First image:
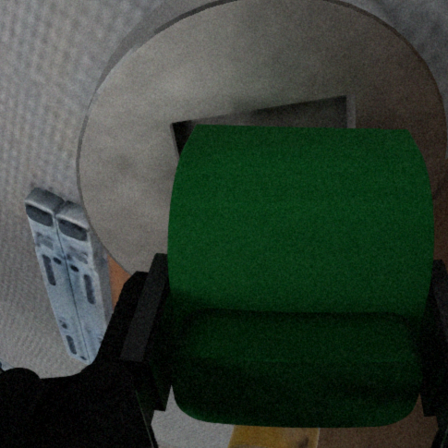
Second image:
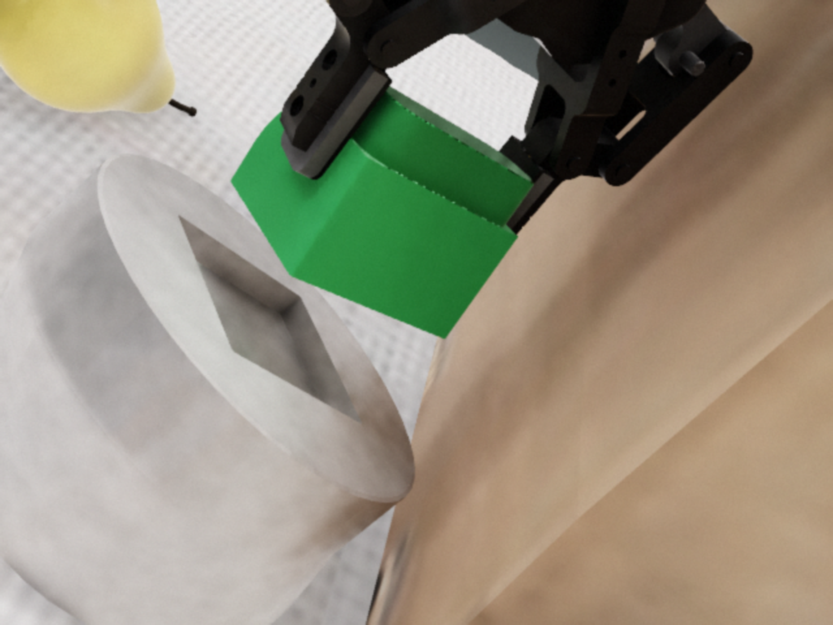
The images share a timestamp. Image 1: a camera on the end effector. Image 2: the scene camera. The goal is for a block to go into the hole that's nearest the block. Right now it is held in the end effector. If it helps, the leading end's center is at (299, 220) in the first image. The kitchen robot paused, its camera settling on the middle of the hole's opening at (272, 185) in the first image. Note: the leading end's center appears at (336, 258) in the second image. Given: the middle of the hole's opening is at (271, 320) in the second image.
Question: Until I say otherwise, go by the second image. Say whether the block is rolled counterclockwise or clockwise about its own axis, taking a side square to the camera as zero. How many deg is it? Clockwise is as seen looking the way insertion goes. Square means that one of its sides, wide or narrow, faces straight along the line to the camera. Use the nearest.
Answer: Counterclockwise, 34 degrees
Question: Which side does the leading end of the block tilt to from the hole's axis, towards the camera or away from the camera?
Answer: Away
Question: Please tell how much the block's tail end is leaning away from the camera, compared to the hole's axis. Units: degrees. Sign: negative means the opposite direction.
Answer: -3
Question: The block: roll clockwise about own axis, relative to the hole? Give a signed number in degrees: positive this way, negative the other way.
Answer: 6
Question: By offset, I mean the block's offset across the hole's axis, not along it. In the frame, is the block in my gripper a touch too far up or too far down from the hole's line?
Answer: up
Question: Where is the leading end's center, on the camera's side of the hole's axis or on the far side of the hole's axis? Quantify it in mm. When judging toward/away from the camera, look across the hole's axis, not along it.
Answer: Far side, 6.6 mm
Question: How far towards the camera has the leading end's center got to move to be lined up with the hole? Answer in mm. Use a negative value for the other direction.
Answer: 6.6
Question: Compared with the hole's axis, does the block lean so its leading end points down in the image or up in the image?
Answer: Down
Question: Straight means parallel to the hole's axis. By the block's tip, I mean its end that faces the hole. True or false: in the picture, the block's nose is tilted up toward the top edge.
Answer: False
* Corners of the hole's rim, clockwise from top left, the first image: (169, 123), (355, 93), (355, 233), (201, 262)
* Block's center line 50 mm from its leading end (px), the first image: (298, 336)
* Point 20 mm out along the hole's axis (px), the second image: (316, 280)
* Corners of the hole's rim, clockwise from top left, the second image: (177, 214), (300, 296), (362, 424), (232, 351)
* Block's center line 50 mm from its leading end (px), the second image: (423, 128)
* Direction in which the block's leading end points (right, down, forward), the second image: [-0.55, 0.79, 0.26]
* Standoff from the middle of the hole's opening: 28.0 mm
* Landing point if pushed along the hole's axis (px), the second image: (273, 313)
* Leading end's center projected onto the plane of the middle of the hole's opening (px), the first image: (281, 171)
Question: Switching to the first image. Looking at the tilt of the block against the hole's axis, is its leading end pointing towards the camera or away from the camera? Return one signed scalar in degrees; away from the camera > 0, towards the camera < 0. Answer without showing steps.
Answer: 10
